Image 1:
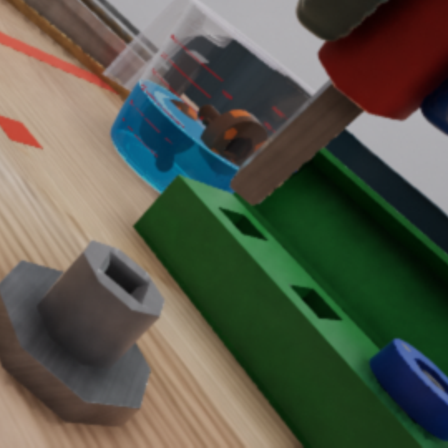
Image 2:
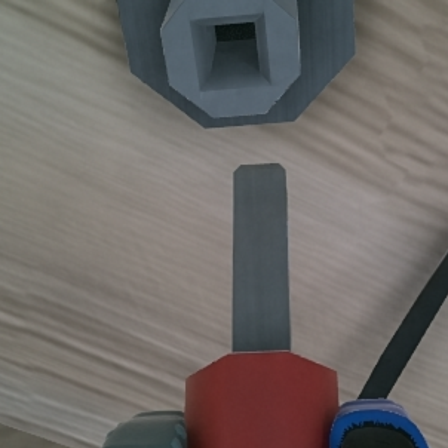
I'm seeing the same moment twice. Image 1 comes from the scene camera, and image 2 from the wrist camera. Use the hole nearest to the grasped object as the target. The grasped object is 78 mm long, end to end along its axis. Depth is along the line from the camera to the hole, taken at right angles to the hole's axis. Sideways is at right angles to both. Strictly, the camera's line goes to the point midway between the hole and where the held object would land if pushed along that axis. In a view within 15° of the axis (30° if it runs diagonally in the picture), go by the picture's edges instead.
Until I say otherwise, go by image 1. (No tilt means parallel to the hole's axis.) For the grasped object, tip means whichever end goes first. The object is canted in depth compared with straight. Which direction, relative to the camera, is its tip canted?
Away from the camera

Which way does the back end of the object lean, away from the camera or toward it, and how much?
Toward the camera, 23.3 degrees.

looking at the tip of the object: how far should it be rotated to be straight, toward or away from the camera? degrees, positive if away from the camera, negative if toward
-23.3°

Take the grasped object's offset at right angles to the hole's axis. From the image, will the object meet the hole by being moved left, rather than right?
Yes

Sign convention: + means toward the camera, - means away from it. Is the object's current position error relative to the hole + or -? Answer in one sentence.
The error is +.

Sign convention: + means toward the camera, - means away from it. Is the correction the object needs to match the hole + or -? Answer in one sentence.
The correction is -.
